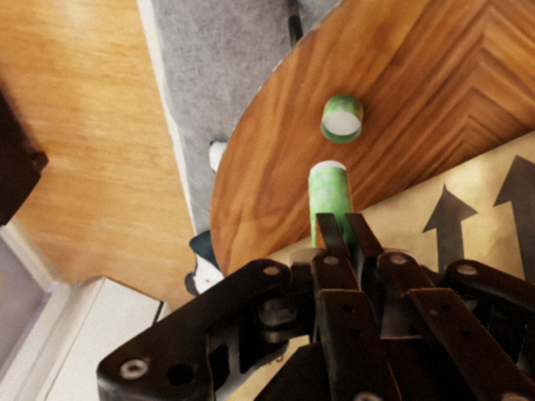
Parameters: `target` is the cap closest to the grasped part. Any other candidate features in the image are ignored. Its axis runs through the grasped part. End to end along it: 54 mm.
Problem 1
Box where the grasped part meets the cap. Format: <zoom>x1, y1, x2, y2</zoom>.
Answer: <zoom>250, 80, 430, 260</zoom>
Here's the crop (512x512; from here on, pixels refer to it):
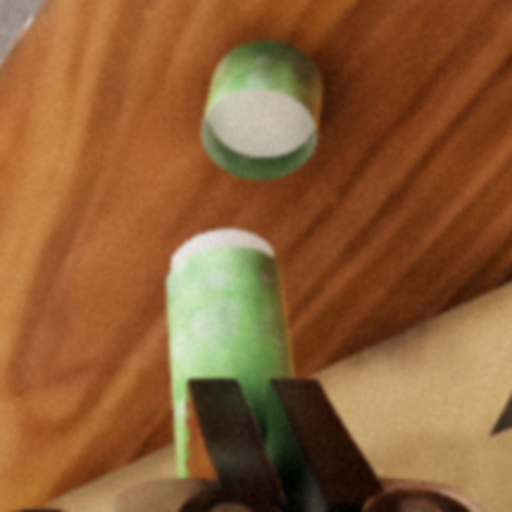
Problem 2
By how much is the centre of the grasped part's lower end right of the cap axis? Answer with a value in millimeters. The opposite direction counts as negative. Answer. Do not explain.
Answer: -2.7
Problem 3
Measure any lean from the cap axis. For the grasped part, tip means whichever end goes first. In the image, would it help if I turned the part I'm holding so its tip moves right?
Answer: Yes
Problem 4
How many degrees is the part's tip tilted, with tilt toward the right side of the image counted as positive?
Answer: -13°
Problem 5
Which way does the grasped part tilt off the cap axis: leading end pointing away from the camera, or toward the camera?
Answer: Toward
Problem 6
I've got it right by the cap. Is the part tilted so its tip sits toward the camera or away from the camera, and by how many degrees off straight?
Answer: Tip toward the camera, 10°
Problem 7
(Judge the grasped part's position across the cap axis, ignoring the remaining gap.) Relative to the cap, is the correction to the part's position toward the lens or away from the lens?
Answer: Toward the lens
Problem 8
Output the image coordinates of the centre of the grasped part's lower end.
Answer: [221, 255]
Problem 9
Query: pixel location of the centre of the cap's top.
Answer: [262, 117]
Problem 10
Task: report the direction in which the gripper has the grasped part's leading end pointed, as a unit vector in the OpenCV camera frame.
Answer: [-0.01, -0.86, 0.51]
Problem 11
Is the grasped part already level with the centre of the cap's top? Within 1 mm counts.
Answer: No
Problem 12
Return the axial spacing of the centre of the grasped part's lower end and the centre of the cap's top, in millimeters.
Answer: 20.1
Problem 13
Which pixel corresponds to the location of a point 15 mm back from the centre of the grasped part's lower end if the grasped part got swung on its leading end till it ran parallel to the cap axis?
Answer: [209, 325]
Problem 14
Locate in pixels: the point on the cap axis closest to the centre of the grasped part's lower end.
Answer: [248, 200]
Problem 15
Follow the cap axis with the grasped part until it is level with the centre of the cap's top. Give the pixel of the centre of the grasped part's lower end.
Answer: [235, 173]
